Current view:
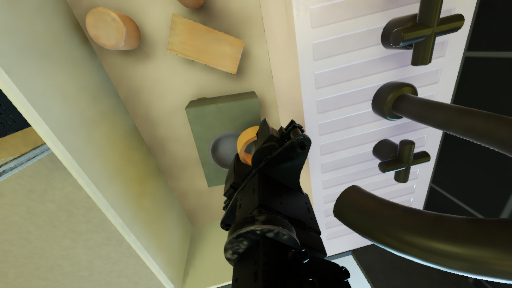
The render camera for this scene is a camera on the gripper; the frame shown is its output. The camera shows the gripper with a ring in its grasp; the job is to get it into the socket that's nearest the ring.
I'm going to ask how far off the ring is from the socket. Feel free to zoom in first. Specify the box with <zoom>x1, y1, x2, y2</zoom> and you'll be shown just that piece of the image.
<zoom>180, 40, 320, 180</zoom>
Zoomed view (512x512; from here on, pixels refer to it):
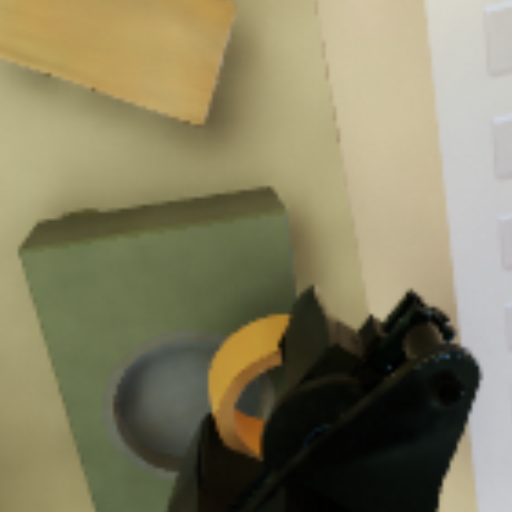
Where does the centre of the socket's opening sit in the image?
x=190, y=409
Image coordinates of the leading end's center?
x=279, y=375
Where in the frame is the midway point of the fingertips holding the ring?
x=285, y=384
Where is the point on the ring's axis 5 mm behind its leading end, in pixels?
x=283, y=386
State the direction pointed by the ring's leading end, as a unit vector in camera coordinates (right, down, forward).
[-0.22, -0.59, 0.77]
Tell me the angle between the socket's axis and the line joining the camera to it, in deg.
28.4
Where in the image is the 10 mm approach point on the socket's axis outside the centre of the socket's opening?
x=191, y=426
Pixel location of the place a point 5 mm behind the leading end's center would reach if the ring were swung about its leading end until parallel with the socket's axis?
x=282, y=383
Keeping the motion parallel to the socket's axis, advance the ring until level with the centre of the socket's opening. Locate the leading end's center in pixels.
x=274, y=361
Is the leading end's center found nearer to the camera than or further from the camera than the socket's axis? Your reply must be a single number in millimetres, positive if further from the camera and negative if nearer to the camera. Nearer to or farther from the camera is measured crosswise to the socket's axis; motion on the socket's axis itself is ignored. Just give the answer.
-11.0
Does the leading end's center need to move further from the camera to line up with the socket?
Yes
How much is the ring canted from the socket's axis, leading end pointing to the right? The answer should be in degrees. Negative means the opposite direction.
-3.7
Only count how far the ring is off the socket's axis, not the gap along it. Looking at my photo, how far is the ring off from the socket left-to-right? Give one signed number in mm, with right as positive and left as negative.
+27.1 mm
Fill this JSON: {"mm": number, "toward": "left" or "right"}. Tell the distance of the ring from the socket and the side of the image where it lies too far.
{"mm": 27.1, "toward": "right"}
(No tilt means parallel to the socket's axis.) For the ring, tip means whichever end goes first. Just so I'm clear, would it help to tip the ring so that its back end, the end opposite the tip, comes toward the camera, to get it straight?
Yes
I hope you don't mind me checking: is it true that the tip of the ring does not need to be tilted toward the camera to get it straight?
Yes
